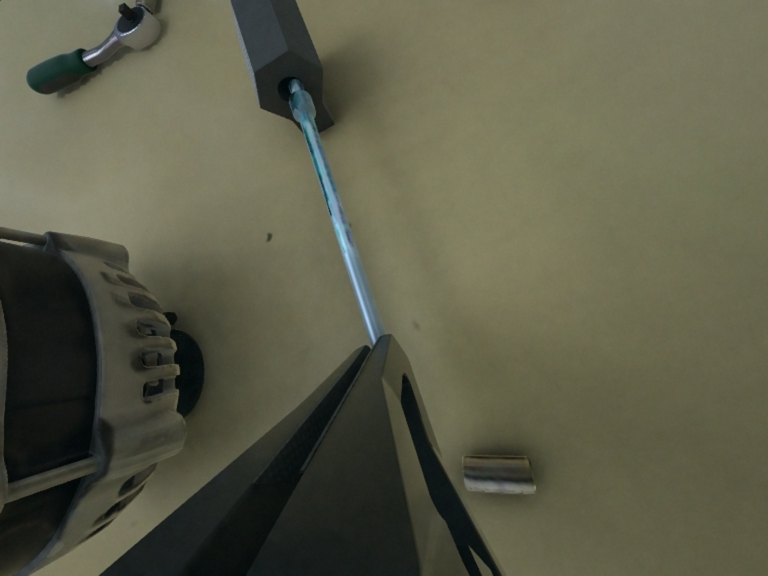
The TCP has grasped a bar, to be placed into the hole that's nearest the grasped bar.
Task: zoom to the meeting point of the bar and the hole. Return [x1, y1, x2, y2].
[260, 30, 400, 170]
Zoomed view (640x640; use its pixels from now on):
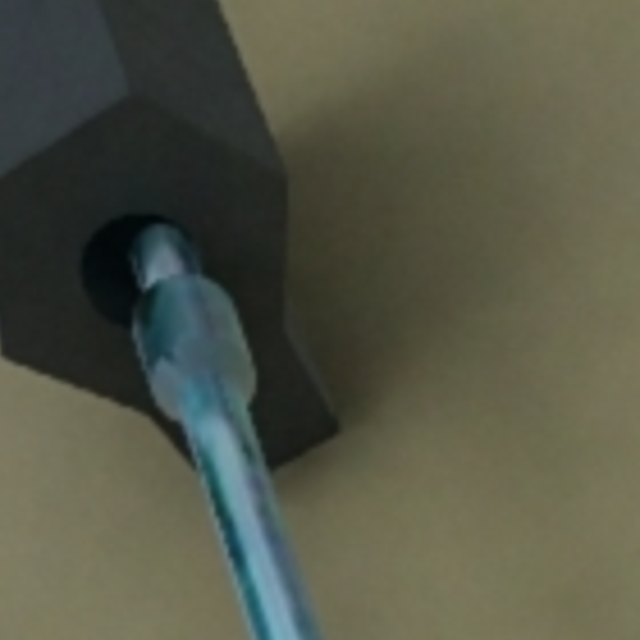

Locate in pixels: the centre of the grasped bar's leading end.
(160, 247)

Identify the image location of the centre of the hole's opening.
(143, 274)

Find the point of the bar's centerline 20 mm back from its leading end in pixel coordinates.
(209, 399)

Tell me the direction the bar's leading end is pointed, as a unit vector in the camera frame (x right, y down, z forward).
[-0.32, -0.92, 0.24]

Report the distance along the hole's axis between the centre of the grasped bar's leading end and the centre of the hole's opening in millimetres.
1.2 mm

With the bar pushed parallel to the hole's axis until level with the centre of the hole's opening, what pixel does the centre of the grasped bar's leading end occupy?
(157, 239)

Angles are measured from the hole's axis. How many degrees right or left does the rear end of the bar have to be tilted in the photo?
2° right.

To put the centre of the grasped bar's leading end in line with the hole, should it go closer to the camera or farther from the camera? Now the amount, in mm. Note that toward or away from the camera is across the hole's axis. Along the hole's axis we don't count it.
3.1 mm farther

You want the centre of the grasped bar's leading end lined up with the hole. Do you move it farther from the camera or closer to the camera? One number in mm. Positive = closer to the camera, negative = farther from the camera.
-3.1
